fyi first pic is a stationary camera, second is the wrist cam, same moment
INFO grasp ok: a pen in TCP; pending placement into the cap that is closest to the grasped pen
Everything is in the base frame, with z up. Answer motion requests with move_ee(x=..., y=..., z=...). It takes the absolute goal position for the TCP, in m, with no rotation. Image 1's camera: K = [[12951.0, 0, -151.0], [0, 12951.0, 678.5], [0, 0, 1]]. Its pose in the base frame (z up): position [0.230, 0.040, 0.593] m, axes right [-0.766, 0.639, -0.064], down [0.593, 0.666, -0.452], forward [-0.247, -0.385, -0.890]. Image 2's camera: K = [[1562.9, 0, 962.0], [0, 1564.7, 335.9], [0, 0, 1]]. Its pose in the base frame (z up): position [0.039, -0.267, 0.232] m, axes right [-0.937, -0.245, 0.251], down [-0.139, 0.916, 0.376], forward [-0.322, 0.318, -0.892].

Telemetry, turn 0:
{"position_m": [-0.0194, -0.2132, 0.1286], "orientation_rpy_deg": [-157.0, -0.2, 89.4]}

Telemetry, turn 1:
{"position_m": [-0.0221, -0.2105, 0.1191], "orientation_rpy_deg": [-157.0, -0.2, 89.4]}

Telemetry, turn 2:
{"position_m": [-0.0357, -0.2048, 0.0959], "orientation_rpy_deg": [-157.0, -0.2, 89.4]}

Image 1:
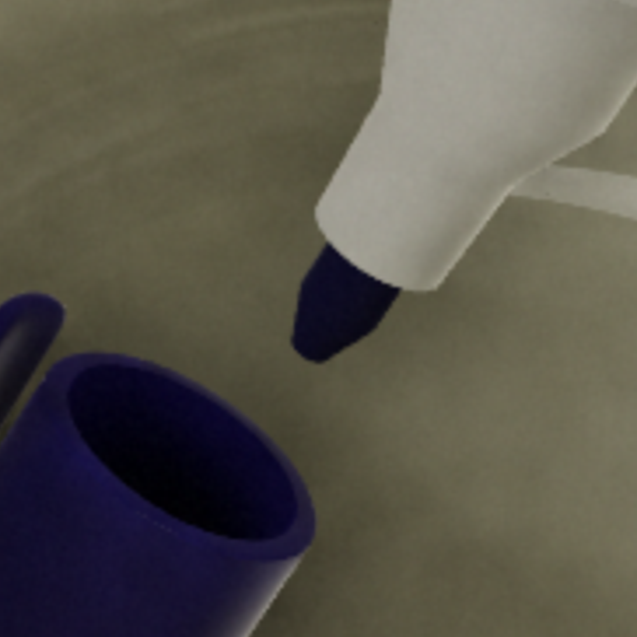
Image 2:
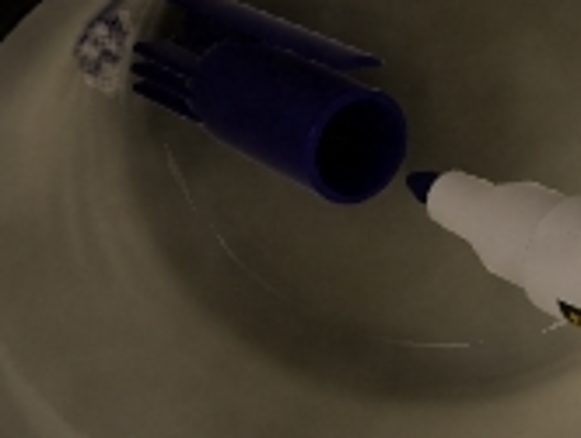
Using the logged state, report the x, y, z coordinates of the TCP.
[-0.0357, -0.2048, 0.0959]
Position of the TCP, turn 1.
[-0.0221, -0.2105, 0.1191]
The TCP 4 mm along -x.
move_ee(x=-0.0397, y=-0.2048, z=0.0959)
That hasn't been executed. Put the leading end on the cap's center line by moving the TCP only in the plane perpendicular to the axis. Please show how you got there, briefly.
Now at [-0.0357, -0.2048, 0.0959]
Move by [0.0015, -0.0017, 0.0014]
x: -0.0357 + 0.0015 = -0.0342
y: -0.2048 - 0.0017 = -0.2065
z: 0.0959 + 0.0014 = 0.0973
So: move_ee(x=-0.0342, y=-0.2065, z=0.0973)
